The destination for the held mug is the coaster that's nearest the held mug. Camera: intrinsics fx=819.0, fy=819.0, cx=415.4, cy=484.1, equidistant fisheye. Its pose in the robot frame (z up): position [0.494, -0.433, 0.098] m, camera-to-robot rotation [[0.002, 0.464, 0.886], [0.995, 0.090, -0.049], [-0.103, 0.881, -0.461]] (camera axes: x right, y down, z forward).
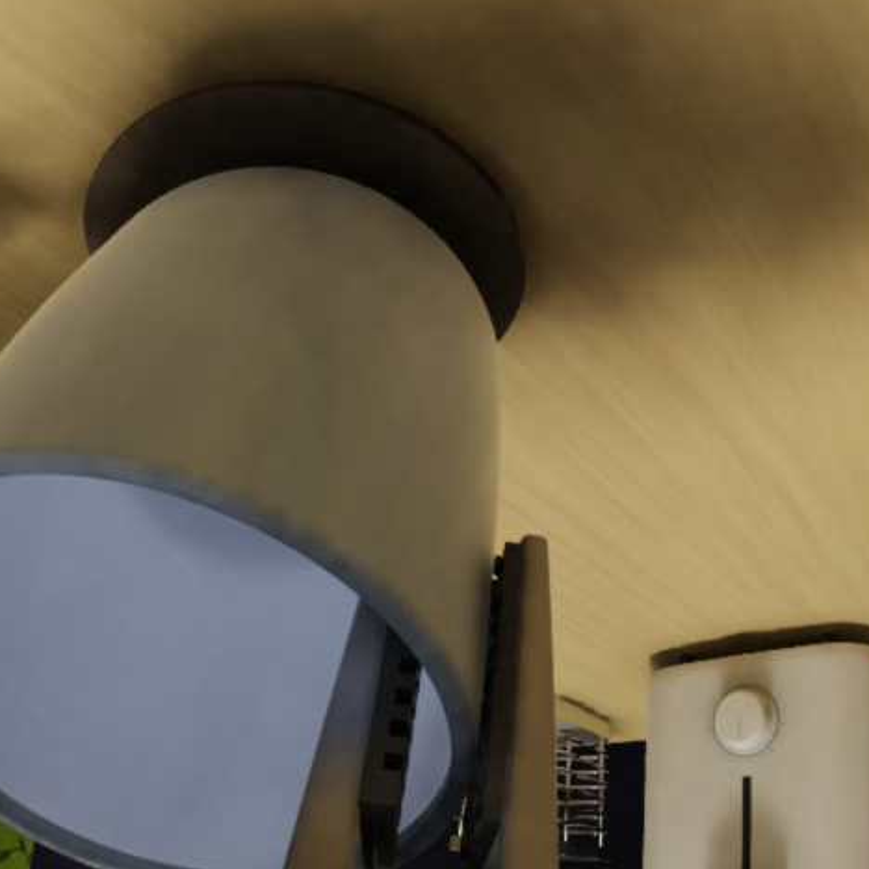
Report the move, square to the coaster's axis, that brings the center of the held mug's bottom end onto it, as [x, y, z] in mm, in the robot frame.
[-1.2, -1.8, 0.0]
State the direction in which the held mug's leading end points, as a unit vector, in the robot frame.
[0.48, -0.04, -0.88]
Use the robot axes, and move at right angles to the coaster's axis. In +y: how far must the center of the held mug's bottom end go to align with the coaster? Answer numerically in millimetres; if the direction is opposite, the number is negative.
-1.8
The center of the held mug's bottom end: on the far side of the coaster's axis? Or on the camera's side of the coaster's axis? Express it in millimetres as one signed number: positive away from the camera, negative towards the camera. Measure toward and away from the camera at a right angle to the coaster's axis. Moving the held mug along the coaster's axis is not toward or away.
0.7
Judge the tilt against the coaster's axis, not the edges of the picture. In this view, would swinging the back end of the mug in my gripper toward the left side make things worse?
Yes
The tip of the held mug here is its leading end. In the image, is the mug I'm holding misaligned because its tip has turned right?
Yes
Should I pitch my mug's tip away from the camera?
No.
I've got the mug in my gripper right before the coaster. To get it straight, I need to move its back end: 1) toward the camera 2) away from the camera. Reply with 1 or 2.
2
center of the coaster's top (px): (297,273)
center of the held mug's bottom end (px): (280,380)
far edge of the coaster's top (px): (269,391)
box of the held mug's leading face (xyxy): [80, 166, 499, 551]
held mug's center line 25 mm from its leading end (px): (253,442)
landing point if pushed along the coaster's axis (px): (305,277)
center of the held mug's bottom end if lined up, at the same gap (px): (271,376)
